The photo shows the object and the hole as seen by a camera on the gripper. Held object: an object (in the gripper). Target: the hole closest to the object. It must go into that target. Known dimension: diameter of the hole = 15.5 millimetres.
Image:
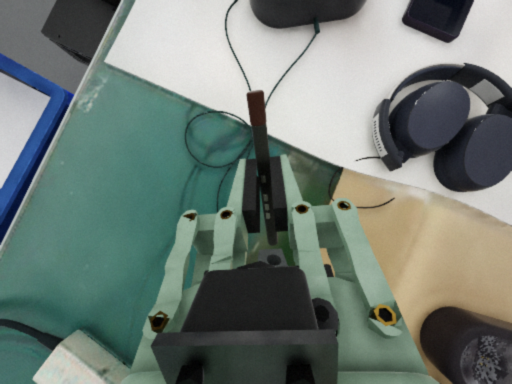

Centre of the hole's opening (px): [273, 259]
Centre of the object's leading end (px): [273, 242]
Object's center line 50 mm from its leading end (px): [268, 202]
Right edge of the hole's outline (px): [281, 261]
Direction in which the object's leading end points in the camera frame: [0.13, 0.83, 0.55]
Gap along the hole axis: 23.3 mm
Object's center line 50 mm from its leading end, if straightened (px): [279, 198]
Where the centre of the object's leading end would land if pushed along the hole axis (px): [270, 259]
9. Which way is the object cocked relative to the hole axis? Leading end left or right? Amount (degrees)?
Right, 10 degrees
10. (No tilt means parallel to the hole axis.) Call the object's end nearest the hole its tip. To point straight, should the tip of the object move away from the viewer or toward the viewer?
toward
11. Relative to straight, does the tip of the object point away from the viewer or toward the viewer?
away
